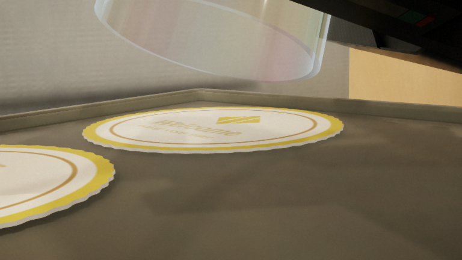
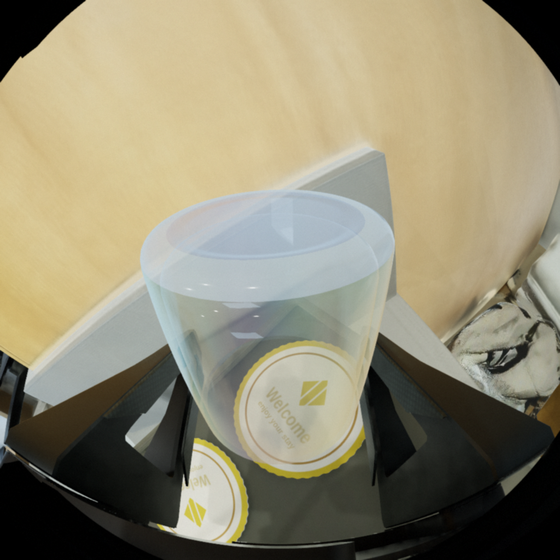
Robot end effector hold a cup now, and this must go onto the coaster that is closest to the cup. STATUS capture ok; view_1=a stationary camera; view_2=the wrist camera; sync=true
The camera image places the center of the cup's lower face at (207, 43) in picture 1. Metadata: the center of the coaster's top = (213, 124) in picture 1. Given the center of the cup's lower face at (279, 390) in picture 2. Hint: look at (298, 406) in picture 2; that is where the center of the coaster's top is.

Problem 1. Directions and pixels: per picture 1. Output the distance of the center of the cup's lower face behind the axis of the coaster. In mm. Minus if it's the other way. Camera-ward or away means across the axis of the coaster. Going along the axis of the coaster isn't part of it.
3.0
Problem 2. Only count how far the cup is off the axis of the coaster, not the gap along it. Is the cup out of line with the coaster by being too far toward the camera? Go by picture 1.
No
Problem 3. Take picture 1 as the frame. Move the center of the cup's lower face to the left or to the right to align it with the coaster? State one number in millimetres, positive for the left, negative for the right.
-1.3
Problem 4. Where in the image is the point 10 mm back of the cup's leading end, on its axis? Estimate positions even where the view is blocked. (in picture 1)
(215, 13)
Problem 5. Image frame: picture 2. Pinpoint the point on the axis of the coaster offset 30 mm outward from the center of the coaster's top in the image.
(276, 394)
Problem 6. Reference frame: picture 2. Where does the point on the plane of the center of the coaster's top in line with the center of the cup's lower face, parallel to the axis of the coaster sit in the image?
(296, 400)
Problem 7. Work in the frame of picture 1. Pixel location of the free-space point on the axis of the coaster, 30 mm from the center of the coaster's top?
(210, 26)
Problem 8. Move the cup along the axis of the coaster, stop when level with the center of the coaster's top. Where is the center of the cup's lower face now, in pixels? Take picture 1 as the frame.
(209, 122)
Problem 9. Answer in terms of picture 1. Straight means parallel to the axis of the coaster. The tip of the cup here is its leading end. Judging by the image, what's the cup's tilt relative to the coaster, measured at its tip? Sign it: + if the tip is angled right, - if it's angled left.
-16°
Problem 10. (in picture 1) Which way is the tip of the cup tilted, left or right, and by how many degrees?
Left, 16 degrees
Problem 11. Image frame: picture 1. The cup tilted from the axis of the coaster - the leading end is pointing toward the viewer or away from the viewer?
toward
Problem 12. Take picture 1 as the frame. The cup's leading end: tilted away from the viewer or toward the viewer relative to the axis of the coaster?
toward
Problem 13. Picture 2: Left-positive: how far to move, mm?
-0.9 mm
